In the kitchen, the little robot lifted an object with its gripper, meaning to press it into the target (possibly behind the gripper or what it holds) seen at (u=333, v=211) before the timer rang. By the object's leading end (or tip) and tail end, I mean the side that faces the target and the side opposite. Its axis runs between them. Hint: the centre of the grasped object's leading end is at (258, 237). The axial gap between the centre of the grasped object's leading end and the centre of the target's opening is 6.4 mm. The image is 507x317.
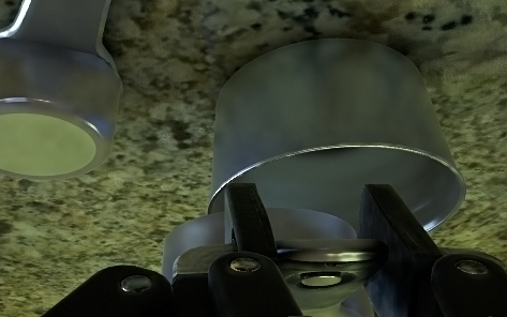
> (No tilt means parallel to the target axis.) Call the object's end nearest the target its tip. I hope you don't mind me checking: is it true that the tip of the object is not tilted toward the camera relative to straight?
No

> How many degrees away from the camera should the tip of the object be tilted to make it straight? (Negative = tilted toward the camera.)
7°

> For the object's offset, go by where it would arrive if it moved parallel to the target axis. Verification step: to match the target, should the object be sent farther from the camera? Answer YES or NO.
NO

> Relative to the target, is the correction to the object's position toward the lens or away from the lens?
Toward the lens

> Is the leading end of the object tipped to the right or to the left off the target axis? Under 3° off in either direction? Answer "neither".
neither

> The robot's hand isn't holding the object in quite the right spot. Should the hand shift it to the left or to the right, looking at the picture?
It should shift it to the right.

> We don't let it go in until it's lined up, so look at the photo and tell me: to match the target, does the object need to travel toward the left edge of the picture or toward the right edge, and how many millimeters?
Toward the right edge, 26.3 mm
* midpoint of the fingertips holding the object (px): (305, 222)
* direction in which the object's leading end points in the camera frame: [-0.01, -0.90, 0.44]
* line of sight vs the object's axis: 73°
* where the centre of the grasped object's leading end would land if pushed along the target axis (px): (257, 221)
